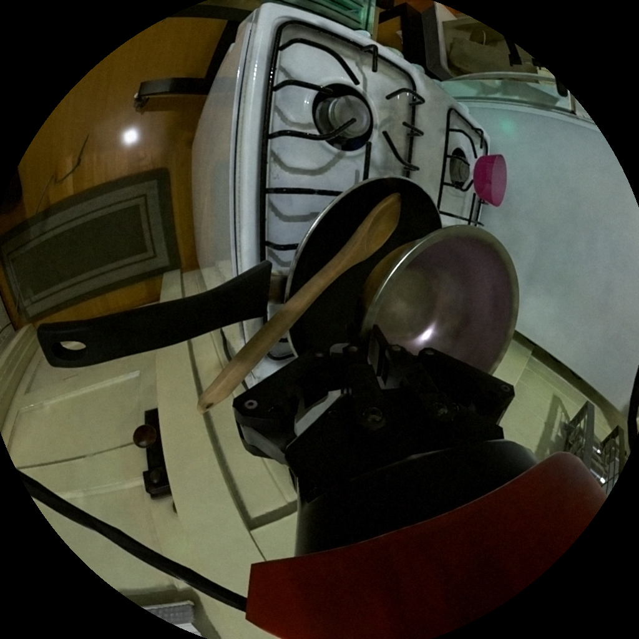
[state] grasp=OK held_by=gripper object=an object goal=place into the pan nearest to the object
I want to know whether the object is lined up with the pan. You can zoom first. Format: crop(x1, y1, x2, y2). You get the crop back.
crop(210, 70, 580, 440)
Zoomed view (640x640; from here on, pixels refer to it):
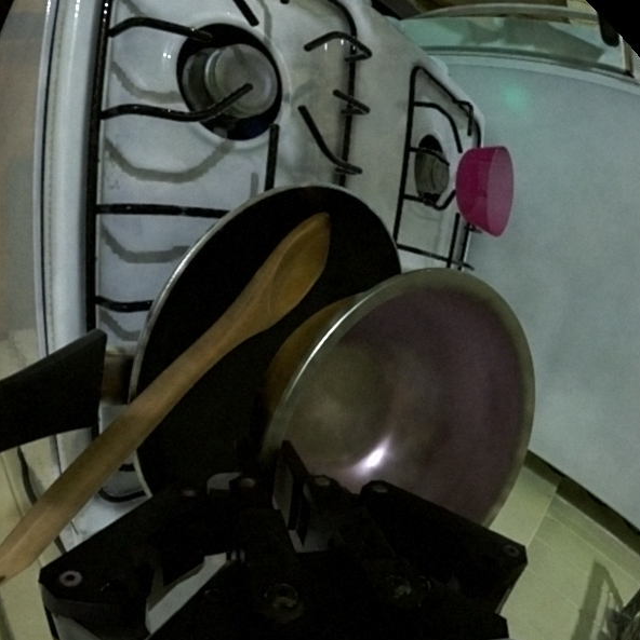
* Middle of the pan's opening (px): [304, 379]
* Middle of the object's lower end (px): [339, 406]
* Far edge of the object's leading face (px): [382, 432]
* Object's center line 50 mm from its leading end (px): [383, 434]
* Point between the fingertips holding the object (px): [260, 461]
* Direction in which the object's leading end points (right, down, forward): [-0.18, -0.35, 0.92]
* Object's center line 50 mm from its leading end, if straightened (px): [401, 445]
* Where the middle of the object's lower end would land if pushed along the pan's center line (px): [301, 384]

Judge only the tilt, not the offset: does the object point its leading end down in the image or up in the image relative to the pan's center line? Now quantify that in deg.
Down, 0.2°

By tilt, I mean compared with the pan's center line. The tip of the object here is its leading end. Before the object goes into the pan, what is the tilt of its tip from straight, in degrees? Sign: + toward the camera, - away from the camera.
-25.4°

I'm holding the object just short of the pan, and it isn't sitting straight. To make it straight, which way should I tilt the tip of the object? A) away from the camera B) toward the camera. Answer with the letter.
B
